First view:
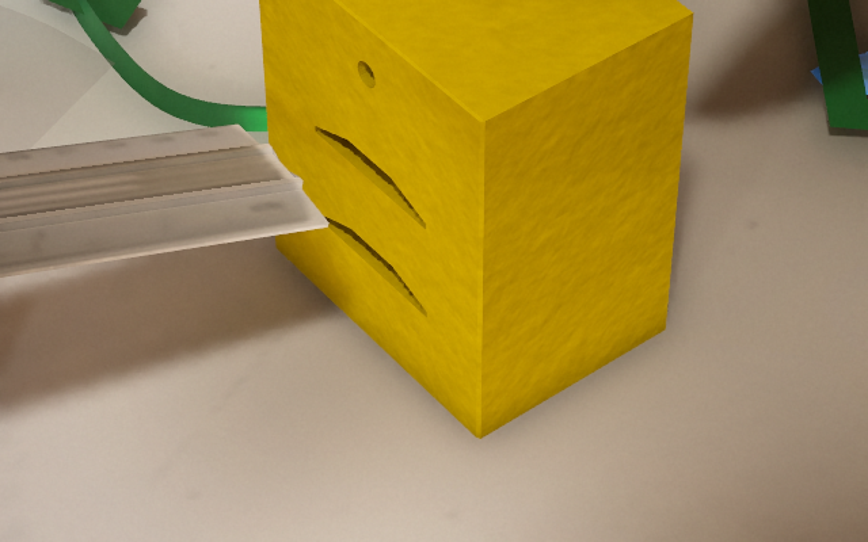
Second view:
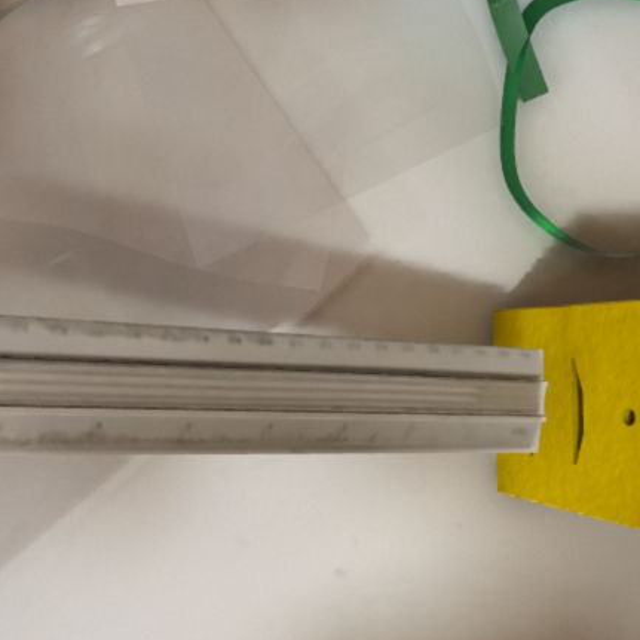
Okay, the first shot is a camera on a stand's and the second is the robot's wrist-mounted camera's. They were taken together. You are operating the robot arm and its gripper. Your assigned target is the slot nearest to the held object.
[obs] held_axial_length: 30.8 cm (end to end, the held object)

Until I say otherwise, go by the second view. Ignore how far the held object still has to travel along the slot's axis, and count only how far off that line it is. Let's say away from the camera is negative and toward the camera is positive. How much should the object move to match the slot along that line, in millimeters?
-6 mm

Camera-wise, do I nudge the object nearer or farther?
farther

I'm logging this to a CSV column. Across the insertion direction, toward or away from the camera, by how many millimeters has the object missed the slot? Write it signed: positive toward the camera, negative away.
6

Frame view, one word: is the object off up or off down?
up

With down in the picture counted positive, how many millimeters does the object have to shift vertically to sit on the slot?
4 mm

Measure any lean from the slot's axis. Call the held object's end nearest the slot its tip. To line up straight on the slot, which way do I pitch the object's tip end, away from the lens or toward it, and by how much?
Toward the lens, 19.0°

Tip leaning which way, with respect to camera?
Away from the camera.

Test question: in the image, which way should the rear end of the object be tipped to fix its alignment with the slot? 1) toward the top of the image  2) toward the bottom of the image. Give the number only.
2
